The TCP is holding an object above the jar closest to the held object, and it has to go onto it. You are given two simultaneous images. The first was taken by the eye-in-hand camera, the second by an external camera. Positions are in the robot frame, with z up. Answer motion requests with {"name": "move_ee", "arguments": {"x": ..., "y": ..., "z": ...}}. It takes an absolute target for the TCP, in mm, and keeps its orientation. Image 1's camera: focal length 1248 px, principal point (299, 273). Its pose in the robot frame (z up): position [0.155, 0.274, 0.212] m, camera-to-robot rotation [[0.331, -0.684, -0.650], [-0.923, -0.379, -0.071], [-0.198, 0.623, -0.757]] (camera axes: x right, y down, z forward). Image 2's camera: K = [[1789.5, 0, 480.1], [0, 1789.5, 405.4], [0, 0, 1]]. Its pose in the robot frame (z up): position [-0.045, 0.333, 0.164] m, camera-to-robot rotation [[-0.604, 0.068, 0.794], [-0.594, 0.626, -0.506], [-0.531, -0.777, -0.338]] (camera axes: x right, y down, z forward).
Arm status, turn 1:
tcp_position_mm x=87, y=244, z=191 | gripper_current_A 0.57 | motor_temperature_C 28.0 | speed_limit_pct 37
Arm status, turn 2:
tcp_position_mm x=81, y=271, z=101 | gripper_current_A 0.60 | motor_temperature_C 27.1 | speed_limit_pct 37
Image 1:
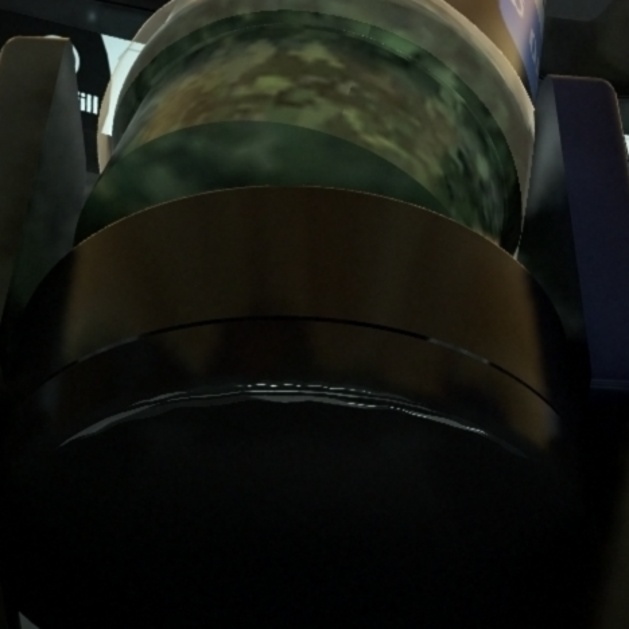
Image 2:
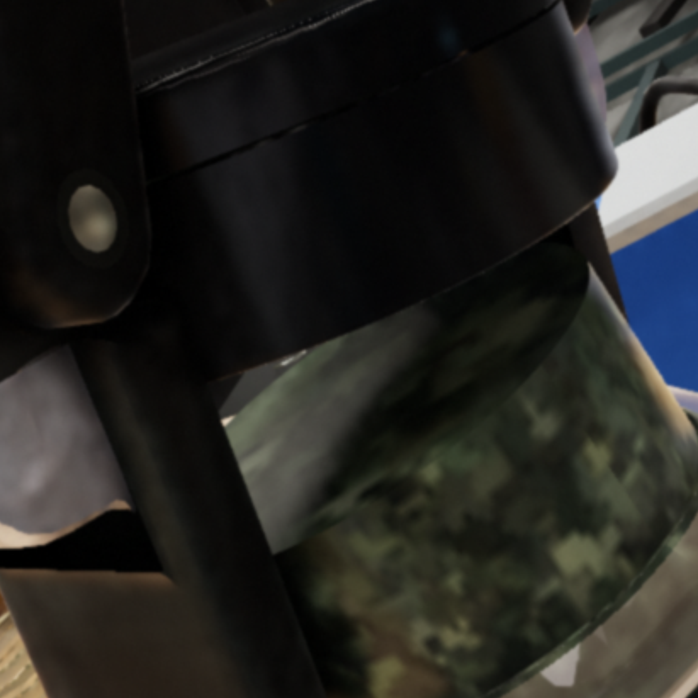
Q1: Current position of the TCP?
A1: x=81, y=271, z=101
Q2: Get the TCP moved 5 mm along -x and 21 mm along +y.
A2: {"name": "move_ee", "arguments": {"x": 76, "y": 292, "z": 101}}
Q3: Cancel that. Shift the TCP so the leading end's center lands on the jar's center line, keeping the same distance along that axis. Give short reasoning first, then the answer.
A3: Now at x=81, y=271, z=101
Move by x=-1, y=4, z=0
x: 81 - 1 = 80
y: 271 + 4 = 275
z: 101 + 0 = 101
=> {"name": "move_ee", "arguments": {"x": 80, "y": 275, "z": 101}}
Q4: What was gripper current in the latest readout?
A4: 0.60 A
